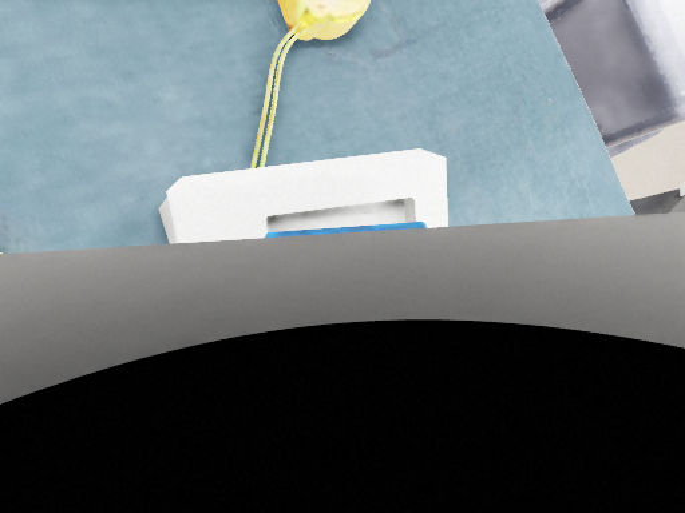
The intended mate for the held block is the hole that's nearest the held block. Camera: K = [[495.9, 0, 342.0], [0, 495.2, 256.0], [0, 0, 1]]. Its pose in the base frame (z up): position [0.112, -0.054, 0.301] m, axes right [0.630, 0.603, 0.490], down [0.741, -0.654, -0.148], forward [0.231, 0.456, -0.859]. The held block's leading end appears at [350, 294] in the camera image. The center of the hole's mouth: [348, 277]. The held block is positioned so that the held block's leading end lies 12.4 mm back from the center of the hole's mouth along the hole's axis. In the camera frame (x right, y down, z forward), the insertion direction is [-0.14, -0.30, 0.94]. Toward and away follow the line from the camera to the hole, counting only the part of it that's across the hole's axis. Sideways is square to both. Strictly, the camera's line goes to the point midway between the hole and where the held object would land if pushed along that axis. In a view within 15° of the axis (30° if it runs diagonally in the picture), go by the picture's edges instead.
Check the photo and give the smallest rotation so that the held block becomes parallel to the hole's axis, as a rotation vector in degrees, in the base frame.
[-13, -4, -1]

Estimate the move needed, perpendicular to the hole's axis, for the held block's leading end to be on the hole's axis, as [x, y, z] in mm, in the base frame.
[-2.0, 2.1, 1.6]

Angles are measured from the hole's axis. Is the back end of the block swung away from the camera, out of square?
Yes

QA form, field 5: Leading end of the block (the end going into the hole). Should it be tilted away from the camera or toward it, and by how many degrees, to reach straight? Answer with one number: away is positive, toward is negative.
8°

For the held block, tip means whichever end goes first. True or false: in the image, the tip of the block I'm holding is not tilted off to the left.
True

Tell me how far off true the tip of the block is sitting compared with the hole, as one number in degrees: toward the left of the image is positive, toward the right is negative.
-12°

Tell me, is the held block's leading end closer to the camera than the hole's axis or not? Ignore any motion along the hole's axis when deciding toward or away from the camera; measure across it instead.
no
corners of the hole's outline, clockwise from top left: [264, 216], [414, 196], [422, 330], [285, 352]
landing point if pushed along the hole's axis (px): [346, 284]
